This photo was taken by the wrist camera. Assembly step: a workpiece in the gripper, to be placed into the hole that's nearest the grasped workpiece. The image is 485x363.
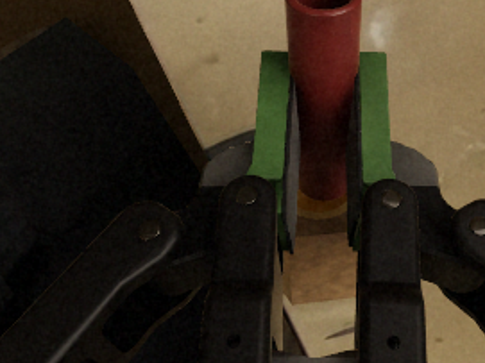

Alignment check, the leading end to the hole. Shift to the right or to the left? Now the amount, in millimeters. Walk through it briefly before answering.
Leading end at (324, 179), hole at (319, 182)
Gap along the axis ≈ 2.0 mm
Pushed straight in, it lands at (324, 183)
Its miss has a component of 5.2 px to the right
Scale that way ≈ 3.25 px/mm
Offset = 5.2 / 3.25 = 1.6 mm
So: 1.6 mm left
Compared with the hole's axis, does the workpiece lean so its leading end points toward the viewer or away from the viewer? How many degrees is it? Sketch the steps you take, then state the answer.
Leading end at (324, 179)
50 mm back along its center line: (323, 48)
If it were straight, that would be at (325, 55)
The difference has a component of 6.8 px away from the viewer
At about 2.69 px/mm, that's 6.8 / 2.69 = 2.5 mm
Its rear end leans asin(2.5 / 50) = 3° that way, so its leading end points toward the viewer
So: 3° toward
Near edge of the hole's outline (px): (318, 212)
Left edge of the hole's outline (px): (283, 182)
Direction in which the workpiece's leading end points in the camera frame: [-0.06, 0.71, 0.70]
